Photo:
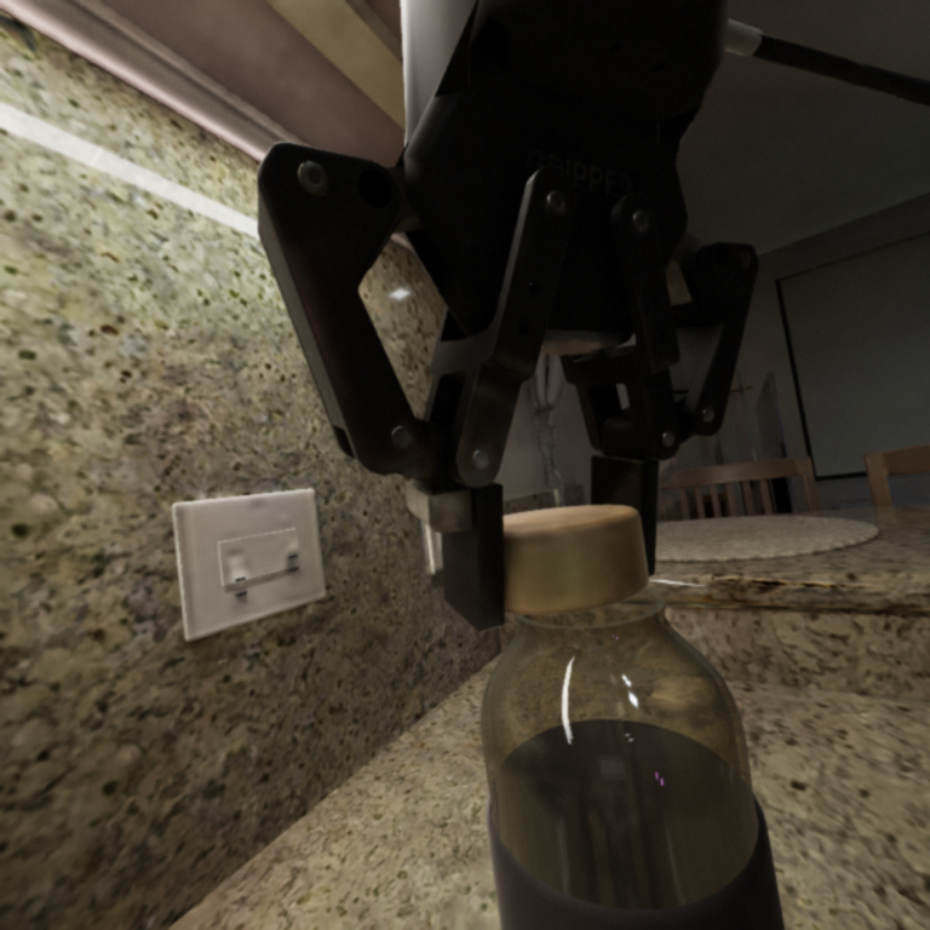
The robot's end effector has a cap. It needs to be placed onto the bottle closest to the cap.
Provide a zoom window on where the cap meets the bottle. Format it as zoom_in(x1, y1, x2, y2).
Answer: zoom_in(440, 390, 740, 690)
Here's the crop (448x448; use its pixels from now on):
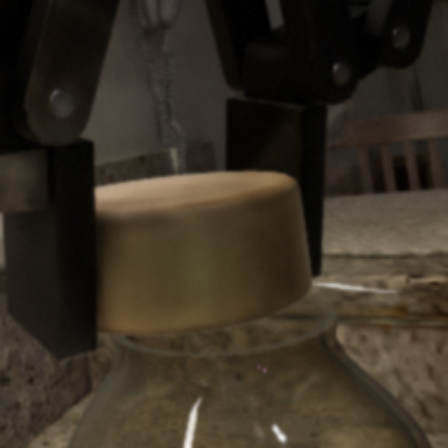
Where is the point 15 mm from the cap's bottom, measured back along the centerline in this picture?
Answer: (167, 219)
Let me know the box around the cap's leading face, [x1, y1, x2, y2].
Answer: [52, 263, 312, 339]
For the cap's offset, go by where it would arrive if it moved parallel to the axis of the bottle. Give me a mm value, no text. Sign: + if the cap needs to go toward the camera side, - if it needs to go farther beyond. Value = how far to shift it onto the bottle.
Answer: 5
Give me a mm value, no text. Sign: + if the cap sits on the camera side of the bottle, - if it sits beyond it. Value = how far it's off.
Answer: -5
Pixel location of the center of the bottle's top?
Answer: (217, 316)
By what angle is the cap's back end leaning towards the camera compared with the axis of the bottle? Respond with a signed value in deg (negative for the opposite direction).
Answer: 1
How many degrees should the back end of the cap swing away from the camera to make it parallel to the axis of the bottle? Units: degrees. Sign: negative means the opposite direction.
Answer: 1
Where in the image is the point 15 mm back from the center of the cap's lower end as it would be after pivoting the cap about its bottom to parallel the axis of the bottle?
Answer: (166, 219)
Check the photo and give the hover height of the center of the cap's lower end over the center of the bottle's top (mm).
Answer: 3
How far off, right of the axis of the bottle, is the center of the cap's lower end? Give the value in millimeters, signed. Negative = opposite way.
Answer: -7
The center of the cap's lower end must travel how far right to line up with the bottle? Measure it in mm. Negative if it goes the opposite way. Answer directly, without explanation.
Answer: 7
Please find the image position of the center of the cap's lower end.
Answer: (177, 294)
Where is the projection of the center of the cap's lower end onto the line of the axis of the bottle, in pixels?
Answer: (215, 298)
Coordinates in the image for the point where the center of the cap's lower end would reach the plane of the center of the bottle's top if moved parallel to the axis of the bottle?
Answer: (180, 311)
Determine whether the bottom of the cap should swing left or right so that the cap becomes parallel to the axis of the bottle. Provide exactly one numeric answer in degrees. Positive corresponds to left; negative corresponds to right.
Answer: -1
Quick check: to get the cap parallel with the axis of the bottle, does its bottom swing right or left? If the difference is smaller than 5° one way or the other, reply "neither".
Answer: neither
